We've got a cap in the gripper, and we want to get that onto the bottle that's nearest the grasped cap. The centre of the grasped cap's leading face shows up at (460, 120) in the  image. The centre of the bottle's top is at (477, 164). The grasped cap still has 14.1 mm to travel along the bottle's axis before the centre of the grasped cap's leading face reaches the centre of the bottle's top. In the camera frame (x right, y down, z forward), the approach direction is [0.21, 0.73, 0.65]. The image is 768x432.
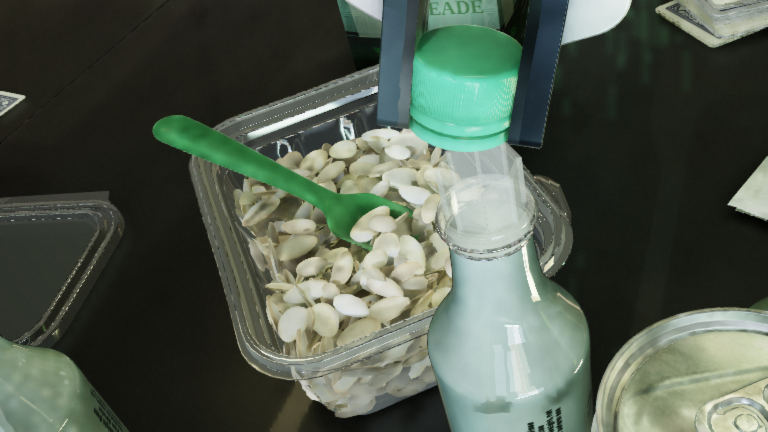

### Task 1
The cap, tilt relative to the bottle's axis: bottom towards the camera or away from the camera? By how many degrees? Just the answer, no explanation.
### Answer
towards, 1°

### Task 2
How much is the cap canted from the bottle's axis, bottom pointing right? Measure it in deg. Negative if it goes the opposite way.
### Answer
-14

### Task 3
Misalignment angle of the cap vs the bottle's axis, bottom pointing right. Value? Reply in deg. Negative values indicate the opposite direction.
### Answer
-14
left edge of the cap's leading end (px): (406, 119)
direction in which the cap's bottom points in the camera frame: [-0.02, 0.76, 0.65]
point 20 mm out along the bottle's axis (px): (466, 96)
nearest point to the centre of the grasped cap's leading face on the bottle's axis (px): (469, 117)
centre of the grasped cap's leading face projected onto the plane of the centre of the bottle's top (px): (469, 167)
